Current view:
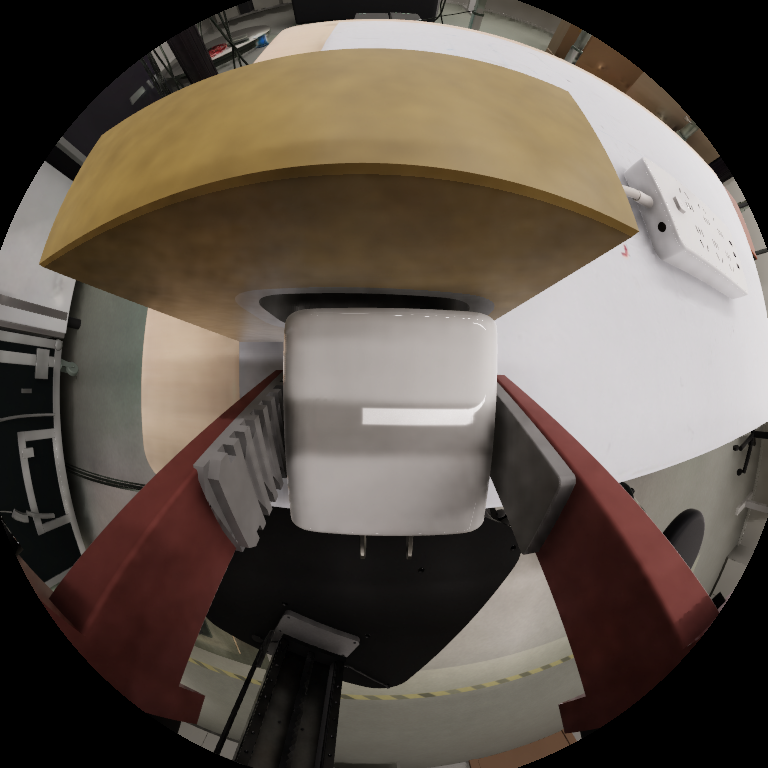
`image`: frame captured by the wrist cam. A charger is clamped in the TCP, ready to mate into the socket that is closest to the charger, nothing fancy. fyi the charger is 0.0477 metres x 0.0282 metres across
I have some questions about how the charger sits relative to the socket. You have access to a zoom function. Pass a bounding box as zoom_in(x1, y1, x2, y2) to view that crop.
zoom_in(160, 100, 600, 540)
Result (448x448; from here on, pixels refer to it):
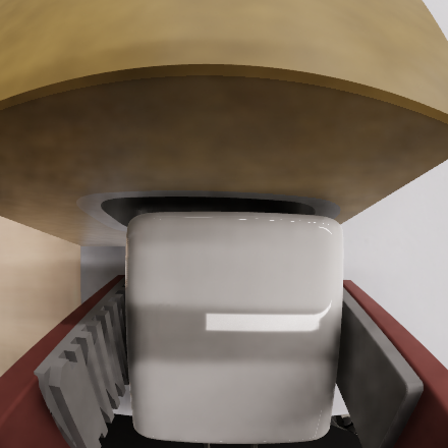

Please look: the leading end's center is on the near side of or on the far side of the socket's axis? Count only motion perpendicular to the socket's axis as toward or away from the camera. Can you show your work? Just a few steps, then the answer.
Leading end at (235, 222), socket at (207, 217)
Gap along the axis ≈ 2.4 mm
Pushed straight in, it lands at (235, 212)
Its miss has a component of 6.3 px to the near side
Scale that way ≈ 1.12 px/mm
Offset = 6.3 / 1.12 = 5.6 mm
=> Near side

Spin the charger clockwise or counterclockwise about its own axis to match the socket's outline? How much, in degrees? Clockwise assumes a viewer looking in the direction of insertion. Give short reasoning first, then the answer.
Across its leading end, its midline runs from (139, 223) to (329, 226)
Matched to the socket, that would run from (138, 222) to (328, 226)
So it's rolled about 2° counterclockwise
=> 2 degrees clockwise

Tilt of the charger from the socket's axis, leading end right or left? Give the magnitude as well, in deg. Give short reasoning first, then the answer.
Leading end at (235, 222)
50 mm back along its center line: (231, 421)
If it were straight, that would be at (228, 427)
The difference has a component of 3.7 px right
At about 3.95 px/mm, that's 3.7 / 3.95 = 0.9 mm
Its back end leans asin(0.9 / 50) = 1° that way, so its leading end points left
=> 1 degree left

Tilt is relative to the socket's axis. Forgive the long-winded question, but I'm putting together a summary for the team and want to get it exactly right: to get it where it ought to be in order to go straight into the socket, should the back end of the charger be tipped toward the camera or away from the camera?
Toward

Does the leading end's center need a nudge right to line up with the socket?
No

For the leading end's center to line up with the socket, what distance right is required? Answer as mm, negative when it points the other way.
-6.7
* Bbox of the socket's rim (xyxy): [100, 196, 314, 234]
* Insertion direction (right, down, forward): [0.03, -1.00, 0.03]
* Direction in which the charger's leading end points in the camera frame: [0.02, -1.00, -0.04]
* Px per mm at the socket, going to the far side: 1.1
